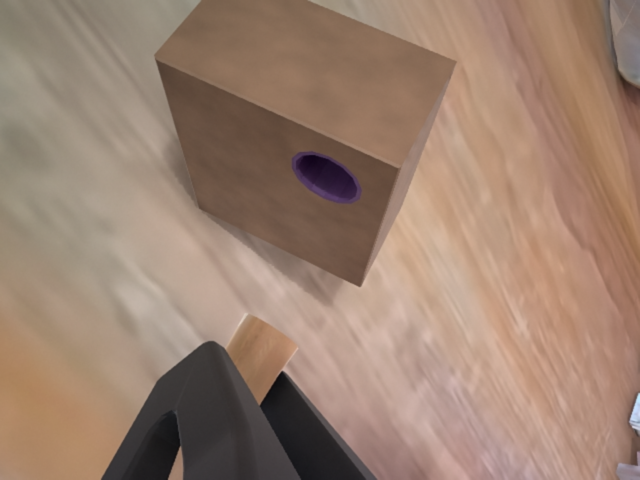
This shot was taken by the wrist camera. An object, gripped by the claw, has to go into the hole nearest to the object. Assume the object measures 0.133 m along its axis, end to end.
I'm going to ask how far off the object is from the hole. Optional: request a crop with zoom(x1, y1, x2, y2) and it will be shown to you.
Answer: zoom(170, 120, 450, 400)
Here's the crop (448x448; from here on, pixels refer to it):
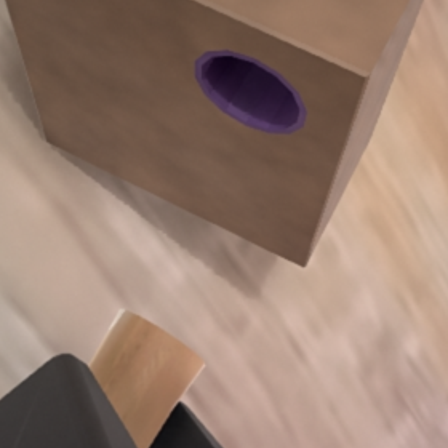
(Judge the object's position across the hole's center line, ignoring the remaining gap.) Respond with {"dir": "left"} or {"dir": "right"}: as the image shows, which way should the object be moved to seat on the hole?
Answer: {"dir": "left"}
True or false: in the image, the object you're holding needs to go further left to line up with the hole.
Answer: True
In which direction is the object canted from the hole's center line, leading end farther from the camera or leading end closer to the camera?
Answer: closer
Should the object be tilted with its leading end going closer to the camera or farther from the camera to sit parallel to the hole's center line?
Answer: farther
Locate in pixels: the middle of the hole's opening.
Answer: (249, 93)
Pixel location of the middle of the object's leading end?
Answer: (162, 337)
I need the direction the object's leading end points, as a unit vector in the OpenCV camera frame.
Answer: [0.53, -0.80, 0.29]
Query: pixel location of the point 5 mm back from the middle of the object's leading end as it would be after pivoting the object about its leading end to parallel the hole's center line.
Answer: (141, 374)
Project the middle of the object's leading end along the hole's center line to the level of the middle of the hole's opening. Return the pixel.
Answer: (288, 115)
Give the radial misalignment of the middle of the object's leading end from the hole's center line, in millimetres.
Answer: 5.9 mm
